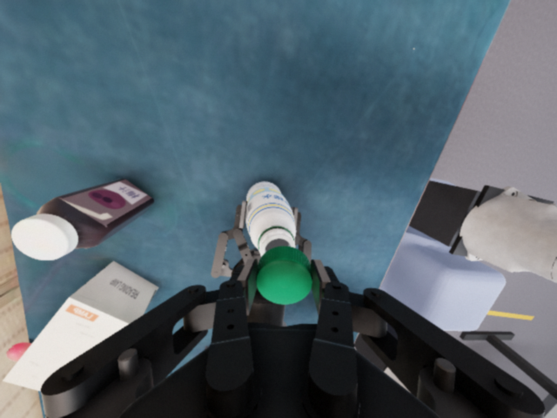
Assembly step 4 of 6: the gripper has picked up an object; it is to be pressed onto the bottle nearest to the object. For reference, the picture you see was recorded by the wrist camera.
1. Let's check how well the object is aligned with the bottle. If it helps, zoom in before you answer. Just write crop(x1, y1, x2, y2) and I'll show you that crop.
crop(230, 200, 350, 320)
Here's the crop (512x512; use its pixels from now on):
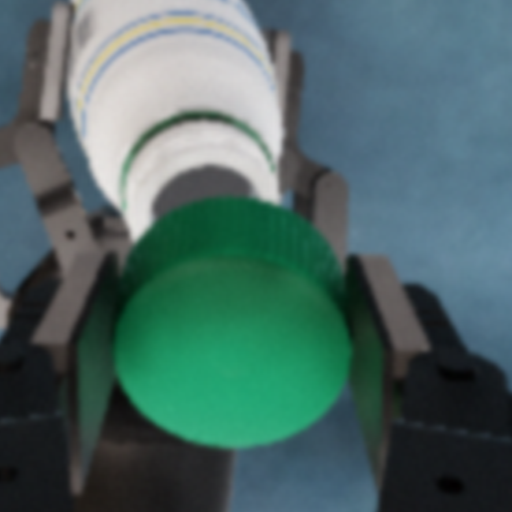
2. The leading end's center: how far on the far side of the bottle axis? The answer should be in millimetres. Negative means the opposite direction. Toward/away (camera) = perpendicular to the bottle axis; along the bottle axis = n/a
-3.9
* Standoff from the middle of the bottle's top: 33.7 mm
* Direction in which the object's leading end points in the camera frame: [0.03, -0.35, 0.94]
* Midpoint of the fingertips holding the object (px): (231, 317)
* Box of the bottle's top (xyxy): [131, 148, 280, 283]
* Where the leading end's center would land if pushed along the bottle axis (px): (206, 201)
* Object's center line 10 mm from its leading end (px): (231, 329)
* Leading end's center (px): (231, 293)
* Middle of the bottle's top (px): (206, 217)
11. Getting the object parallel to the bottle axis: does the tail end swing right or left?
Right
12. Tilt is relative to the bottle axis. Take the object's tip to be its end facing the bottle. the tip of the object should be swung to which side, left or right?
left
